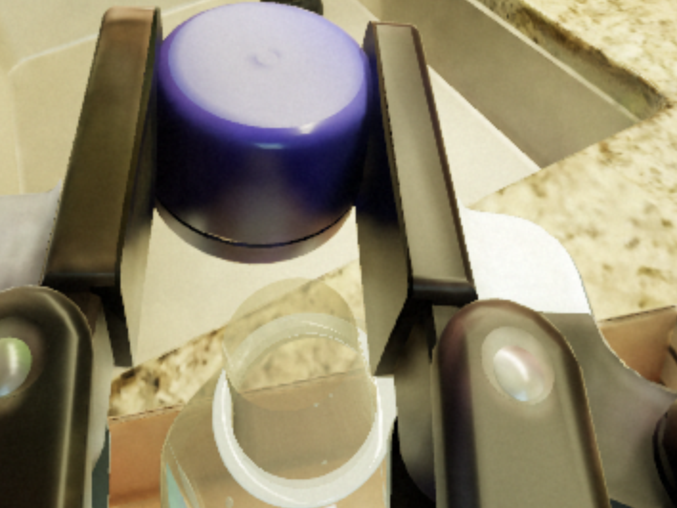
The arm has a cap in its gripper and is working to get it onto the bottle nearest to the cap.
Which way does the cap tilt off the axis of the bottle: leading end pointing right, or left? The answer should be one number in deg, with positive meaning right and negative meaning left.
-13

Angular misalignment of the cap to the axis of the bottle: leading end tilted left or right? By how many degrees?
left, 13°

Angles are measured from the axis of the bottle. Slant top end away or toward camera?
away

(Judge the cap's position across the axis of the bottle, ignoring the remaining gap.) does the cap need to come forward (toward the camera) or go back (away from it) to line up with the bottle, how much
forward, 1.5 mm

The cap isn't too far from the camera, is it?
Yes, it is.

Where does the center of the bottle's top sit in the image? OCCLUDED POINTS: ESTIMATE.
[289, 338]

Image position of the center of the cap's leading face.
[253, 176]

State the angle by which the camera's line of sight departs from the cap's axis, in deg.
42°

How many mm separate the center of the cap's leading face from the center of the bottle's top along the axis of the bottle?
36.2 mm

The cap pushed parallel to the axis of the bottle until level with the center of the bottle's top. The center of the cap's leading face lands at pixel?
[289, 329]

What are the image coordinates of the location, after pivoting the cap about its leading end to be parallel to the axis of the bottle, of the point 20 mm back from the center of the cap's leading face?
[227, 65]
